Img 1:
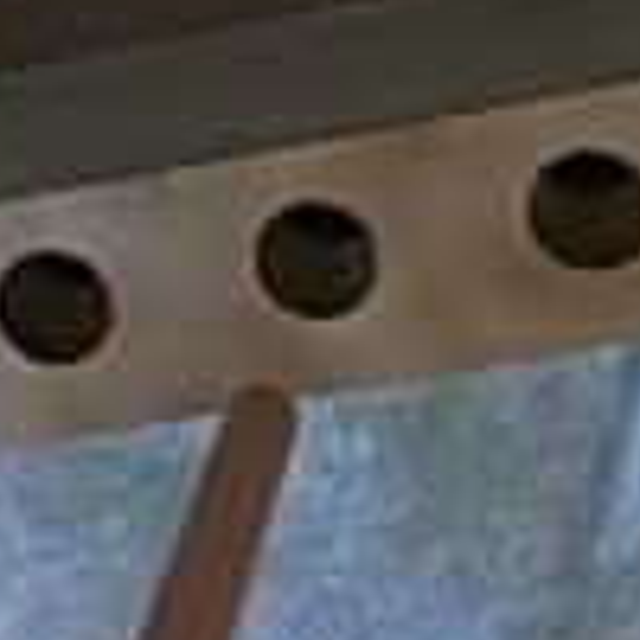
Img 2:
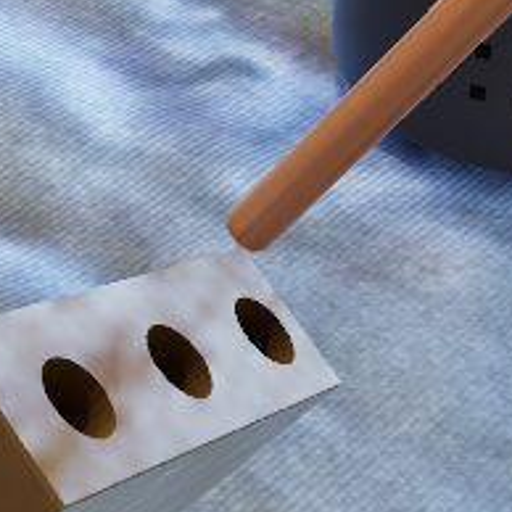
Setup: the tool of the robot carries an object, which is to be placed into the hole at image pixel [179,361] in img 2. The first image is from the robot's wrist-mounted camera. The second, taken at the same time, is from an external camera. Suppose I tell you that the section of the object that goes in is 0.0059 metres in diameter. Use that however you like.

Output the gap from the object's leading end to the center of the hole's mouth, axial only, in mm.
11.8 mm
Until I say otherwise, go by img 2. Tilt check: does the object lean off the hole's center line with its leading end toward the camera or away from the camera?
Toward
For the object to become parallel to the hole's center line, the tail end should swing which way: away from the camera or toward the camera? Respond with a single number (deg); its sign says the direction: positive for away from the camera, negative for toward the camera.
-8.0
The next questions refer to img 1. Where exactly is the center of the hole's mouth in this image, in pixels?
(316, 260)
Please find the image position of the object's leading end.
(265, 410)
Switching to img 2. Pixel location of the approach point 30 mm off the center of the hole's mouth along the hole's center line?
(380, 190)
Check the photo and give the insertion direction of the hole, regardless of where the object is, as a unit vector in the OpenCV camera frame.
[-0.65, 0.62, 0.44]
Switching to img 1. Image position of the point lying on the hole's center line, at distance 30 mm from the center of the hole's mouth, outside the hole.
(295, 405)
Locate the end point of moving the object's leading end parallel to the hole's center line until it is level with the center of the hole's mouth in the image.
(274, 353)
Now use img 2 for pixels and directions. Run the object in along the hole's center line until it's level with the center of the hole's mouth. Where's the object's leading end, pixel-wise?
(165, 303)
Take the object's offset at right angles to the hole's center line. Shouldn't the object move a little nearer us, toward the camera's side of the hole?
Yes
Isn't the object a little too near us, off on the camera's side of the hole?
No
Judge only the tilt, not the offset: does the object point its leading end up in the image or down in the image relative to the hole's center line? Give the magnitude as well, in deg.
Down, 3.5°
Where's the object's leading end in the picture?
(239, 239)
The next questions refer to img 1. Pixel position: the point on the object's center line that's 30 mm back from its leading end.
(192, 623)
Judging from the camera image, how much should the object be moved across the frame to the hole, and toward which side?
2.0 mm toward the right
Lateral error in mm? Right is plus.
-2.0 mm
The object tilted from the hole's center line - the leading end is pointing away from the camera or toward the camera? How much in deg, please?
Toward, 7.3°
